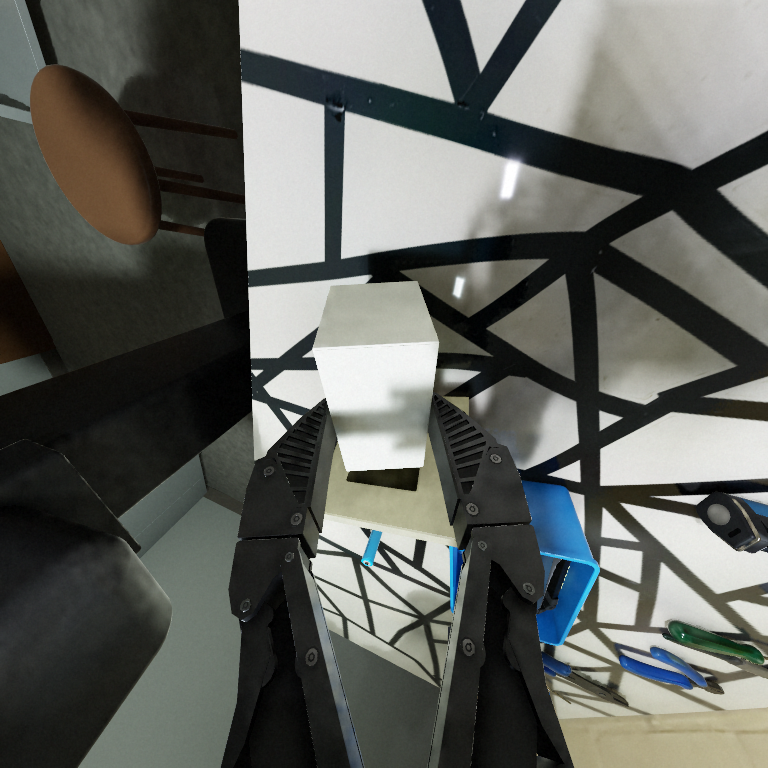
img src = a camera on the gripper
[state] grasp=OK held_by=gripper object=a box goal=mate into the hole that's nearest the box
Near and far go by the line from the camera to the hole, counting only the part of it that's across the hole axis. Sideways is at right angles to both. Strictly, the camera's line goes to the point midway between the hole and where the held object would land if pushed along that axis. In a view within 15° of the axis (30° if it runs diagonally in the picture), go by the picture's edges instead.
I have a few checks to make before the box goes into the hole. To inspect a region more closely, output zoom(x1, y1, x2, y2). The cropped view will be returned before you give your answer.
zoom(250, 270, 510, 530)
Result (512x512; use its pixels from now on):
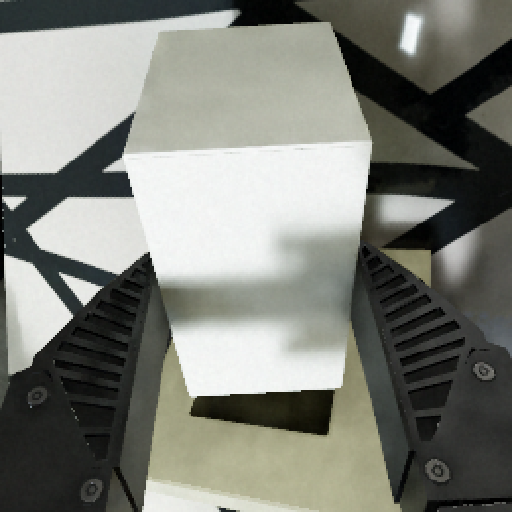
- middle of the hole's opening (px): x=273, y=342

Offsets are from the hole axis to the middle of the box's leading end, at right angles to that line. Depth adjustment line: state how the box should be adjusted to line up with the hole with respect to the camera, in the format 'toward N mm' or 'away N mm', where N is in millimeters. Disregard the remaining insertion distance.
toward 2.5 mm
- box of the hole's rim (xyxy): [188, 271, 349, 436]
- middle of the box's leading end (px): x=261, y=315
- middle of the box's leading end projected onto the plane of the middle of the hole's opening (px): x=272, y=337
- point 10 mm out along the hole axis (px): x=268, y=331
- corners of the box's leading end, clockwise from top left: x=199, y=257, x=318, y=251, x=341, y=389, x=189, y=397

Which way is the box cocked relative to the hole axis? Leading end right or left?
left

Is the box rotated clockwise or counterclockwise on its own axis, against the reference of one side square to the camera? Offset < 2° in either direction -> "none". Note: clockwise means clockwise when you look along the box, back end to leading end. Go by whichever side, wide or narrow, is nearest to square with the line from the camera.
none

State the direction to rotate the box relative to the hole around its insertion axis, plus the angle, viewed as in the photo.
clockwise, 16°
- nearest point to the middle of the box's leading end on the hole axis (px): x=263, y=320

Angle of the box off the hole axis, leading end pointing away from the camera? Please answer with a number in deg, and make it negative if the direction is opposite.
-1

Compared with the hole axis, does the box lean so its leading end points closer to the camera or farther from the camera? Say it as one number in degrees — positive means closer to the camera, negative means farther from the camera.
1
